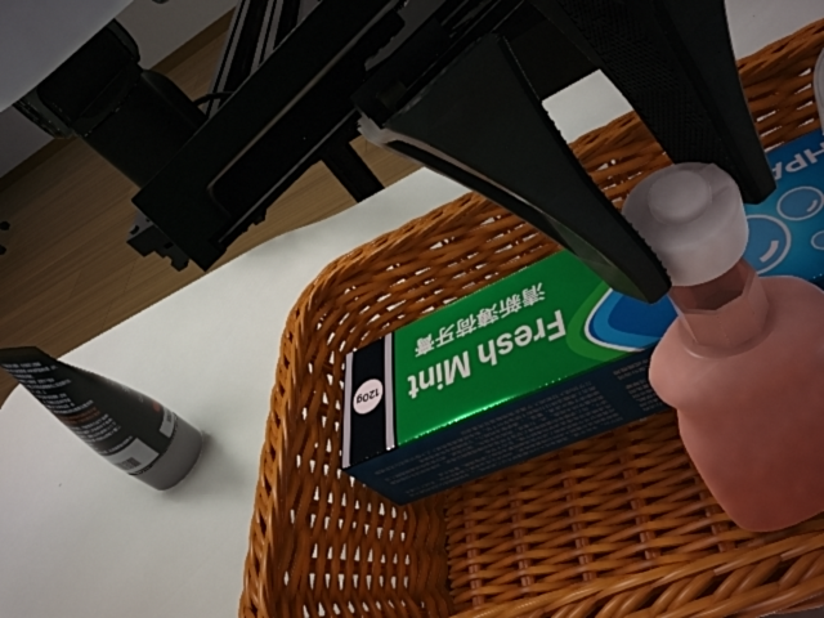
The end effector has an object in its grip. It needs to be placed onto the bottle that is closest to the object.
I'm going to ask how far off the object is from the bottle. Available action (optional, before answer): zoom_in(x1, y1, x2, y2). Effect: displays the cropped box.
zoom_in(600, 170, 800, 370)
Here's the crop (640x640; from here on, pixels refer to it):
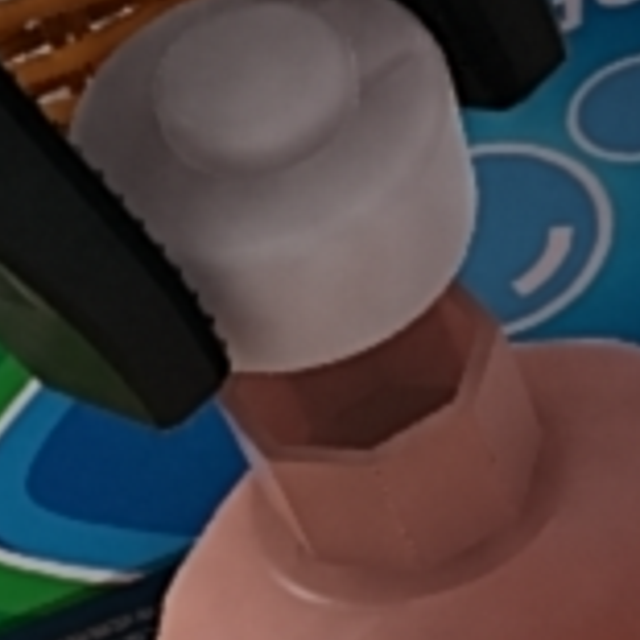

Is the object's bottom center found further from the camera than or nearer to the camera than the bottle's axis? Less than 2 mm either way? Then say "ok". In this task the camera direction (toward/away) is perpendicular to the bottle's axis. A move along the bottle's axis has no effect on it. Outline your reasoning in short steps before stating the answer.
Bottom at (289, 233), bottle at (352, 361)
Gap along the axis ≈ 10.1 mm
Pushed straight on, it lands at (328, 319)
Its miss has a component of 47.9 px further from the camera
Scale that way ≈ 9.87 px/mm
Offset = 47.9 / 9.87 = 4.9 mm
Final answer: further

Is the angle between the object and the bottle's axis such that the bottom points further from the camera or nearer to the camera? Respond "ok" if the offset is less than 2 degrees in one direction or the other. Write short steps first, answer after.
If it were straight, the object would be seen about 45° from end-on
It's seen about 38° from end-on
Its upper end leans 45 - 38 = 7° nearer to the camera, so its bottom points further from the camera
Final answer: further

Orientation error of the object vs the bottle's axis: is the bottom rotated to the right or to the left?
left
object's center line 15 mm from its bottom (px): (245, 107)
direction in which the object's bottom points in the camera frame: [0.48, 0.51, 0.71]
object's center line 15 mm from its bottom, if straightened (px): (225, 93)
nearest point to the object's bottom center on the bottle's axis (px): (312, 275)
